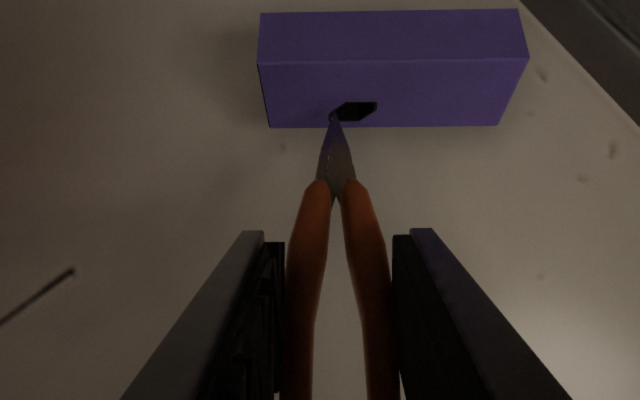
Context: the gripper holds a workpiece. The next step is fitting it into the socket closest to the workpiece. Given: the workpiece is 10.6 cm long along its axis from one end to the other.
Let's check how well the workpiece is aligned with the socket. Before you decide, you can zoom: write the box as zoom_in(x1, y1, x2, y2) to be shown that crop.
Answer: zoom_in(270, 20, 460, 210)
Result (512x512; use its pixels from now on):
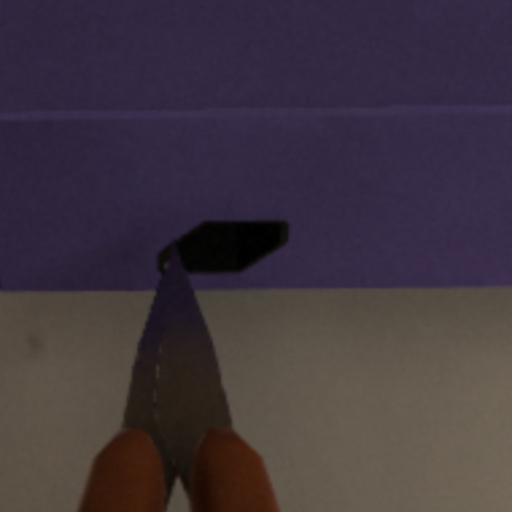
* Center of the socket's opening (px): [222, 247]
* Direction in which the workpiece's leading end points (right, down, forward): [0.00, -0.75, 0.66]
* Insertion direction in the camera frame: [0.01, -0.88, 0.47]
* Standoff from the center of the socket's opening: 3.6 mm
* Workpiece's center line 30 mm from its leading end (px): [177, 490]
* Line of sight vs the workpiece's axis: 38.3°

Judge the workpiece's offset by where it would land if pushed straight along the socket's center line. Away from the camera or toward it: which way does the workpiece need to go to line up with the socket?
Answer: away

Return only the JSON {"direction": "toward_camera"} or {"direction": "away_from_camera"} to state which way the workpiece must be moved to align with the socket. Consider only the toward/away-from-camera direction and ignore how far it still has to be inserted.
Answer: {"direction": "away_from_camera"}
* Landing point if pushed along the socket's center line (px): [171, 213]
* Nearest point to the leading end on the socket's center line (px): [223, 278]

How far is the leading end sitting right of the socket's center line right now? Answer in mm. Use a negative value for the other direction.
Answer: -4.7

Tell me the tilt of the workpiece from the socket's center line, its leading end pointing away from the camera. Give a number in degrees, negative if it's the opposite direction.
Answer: 13.8

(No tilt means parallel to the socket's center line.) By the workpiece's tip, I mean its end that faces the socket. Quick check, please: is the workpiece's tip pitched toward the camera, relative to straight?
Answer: No
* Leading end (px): [172, 244]
